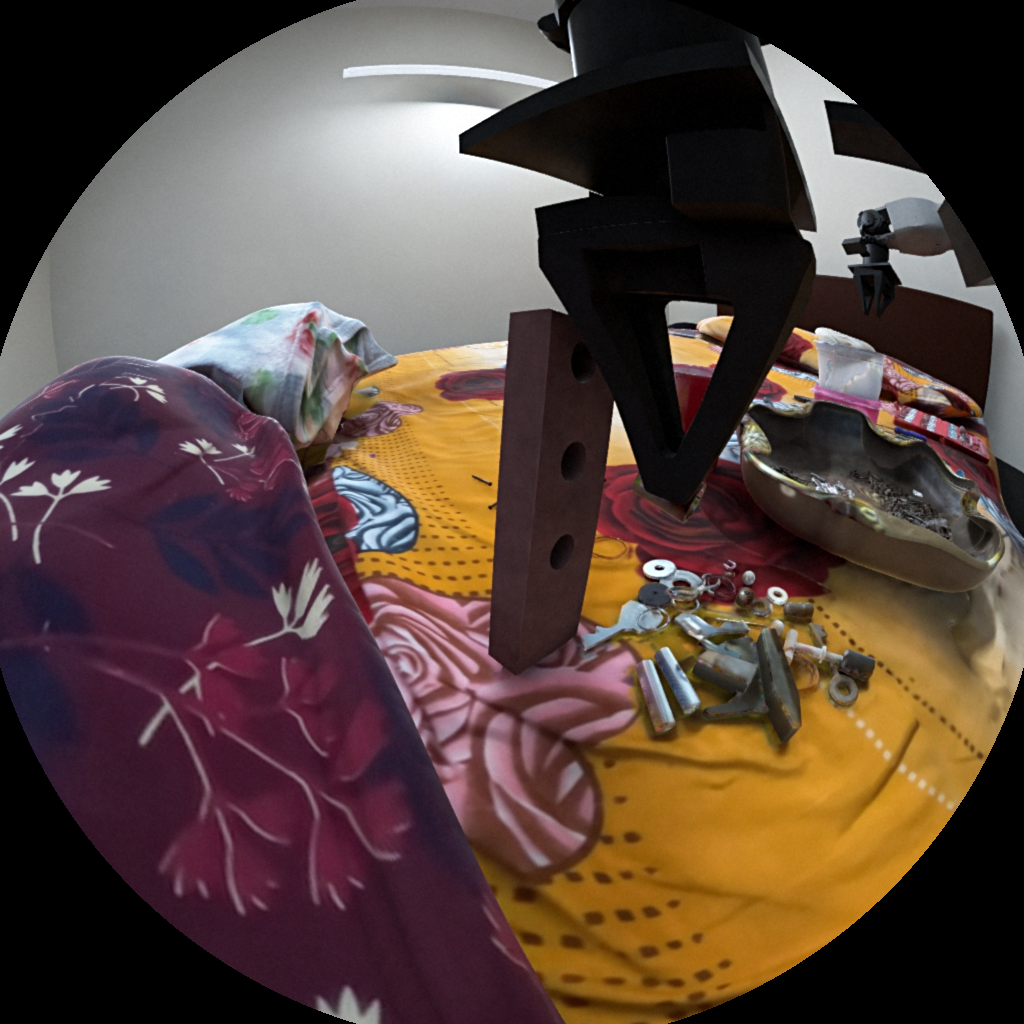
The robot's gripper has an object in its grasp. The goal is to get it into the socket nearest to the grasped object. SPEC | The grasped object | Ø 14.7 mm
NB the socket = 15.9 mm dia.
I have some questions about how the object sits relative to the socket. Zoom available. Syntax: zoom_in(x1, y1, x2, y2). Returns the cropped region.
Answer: zoom_in(510, 370, 760, 620)
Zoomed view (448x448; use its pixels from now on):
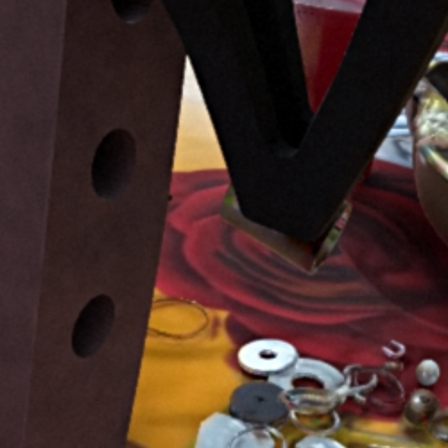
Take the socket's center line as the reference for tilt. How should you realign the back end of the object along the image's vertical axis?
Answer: Tilt it up
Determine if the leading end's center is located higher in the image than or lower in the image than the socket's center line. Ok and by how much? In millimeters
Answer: 3 mm higher
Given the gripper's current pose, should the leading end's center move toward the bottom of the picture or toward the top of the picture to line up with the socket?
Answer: down
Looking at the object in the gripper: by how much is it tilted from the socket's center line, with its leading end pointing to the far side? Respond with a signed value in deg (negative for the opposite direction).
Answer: -7
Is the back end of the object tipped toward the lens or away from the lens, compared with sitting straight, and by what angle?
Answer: Away from the lens, 7°
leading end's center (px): (241, 186)
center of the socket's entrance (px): (114, 164)
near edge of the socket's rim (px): (93, 159)
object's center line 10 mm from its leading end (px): (286, 212)
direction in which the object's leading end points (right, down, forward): [-0.69, -0.52, 0.51]
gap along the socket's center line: 30 mm
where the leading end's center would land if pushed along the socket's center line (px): (115, 152)
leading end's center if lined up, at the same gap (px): (239, 199)
